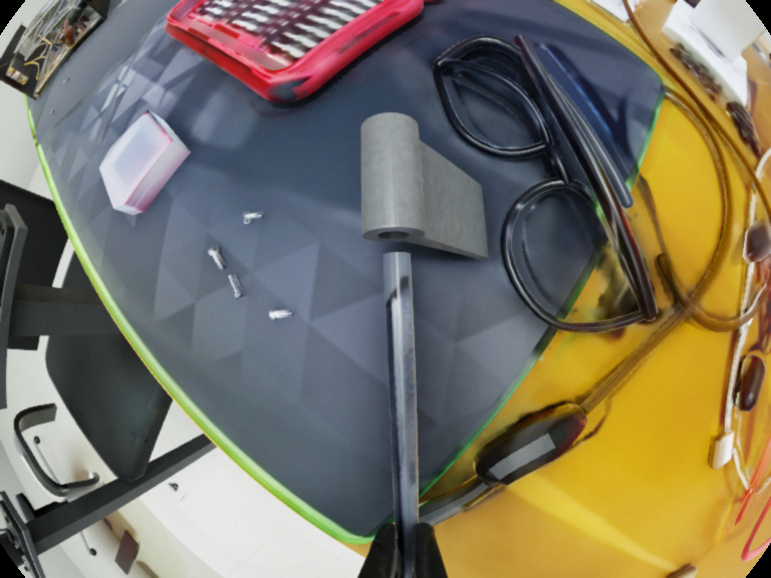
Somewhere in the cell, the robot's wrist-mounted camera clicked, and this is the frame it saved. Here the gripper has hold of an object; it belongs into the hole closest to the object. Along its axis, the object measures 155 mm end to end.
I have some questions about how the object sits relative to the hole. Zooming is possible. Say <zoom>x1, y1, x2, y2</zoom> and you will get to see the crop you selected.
<zoom>310, 200, 480, 370</zoom>
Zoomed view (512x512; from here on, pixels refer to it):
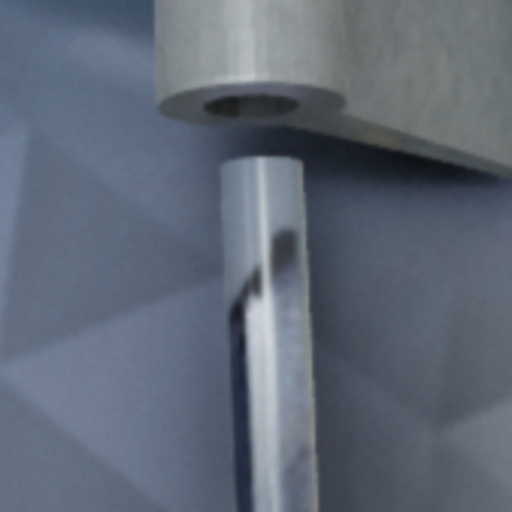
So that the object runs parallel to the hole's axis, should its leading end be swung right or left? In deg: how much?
Right, 1°
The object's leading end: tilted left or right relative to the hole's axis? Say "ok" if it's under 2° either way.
ok
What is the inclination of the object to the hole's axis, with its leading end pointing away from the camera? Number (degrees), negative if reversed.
0
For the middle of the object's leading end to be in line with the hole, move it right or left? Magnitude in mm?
Left, 0.6 mm
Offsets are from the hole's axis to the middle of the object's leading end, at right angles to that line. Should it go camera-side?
Yes.
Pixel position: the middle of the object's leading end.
(260, 164)
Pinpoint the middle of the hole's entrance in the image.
(251, 106)
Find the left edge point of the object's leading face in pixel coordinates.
(219, 166)
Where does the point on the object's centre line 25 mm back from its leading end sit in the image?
(274, 450)
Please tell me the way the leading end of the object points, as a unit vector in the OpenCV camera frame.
[-0.04, -1.00, 0.08]
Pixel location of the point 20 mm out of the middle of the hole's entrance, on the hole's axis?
(259, 353)
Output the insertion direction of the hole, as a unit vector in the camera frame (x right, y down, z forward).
[-0.03, -1.00, 0.07]
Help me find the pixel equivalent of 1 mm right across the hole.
12.3
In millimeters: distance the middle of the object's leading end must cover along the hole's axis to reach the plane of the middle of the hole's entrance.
3.6 mm
